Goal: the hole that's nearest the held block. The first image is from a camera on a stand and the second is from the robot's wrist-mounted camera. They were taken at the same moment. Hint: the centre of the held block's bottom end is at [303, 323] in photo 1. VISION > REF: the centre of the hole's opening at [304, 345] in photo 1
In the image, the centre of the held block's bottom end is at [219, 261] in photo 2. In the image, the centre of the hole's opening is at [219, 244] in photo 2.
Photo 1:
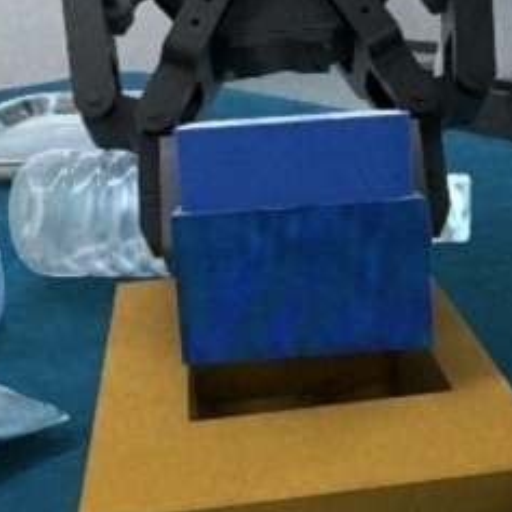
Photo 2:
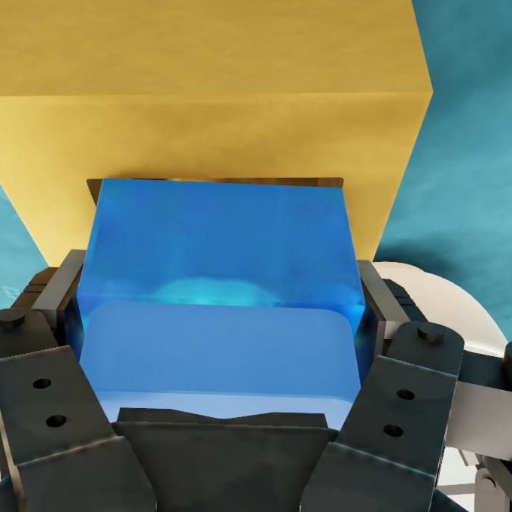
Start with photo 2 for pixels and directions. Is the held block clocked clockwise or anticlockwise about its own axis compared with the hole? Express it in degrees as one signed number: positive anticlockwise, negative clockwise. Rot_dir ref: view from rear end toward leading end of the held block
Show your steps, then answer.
Across its leading end, its midline runs from [112, 257] to [324, 265]
Matched to the hole, that would run from [114, 262] to [325, 260]
So it's rolled about 5° clockwise
So: -5
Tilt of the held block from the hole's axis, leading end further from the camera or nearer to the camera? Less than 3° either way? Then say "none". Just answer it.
further
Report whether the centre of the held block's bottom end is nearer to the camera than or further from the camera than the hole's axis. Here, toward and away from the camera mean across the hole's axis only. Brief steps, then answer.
Photo 2: leading end at [219, 261], hole at [219, 244]
Photo 1: leading end at [303, 323], hole at [304, 345]
Let g be the gap along the axis, d the offset away from photo 2's camera, and s the offset to the right in photo 2
s ≈ 0.0 mm
In photo 2 it looks 5.0 mm out along the axis: 0.86 g + 0.51 d = 5.0
In photo 1 it looks 6.1 mm out along the axis: 0.89 g - 0.45 d + 0.02 s = 6.1
Solving: g = 6.4 mm, d = -0.9 mm
So: nearer
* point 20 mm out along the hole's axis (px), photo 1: [300, 280]
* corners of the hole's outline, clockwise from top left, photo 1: [186, 309], [393, 287], [454, 390], [188, 422]
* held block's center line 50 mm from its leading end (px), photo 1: [291, 146]
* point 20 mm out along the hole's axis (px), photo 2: [217, 305]
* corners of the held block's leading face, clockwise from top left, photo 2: [101, 177], [344, 188], [308, 325], [121, 318]
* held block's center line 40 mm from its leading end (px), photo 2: [216, 385]
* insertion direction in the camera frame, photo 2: [0.02, -0.84, 0.55]
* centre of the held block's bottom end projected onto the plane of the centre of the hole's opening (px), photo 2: [219, 243]
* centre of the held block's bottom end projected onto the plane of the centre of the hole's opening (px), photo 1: [304, 344]
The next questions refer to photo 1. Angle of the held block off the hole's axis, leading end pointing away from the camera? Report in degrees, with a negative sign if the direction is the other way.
-11
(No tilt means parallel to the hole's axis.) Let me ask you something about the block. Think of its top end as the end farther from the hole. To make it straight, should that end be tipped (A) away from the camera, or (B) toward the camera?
B
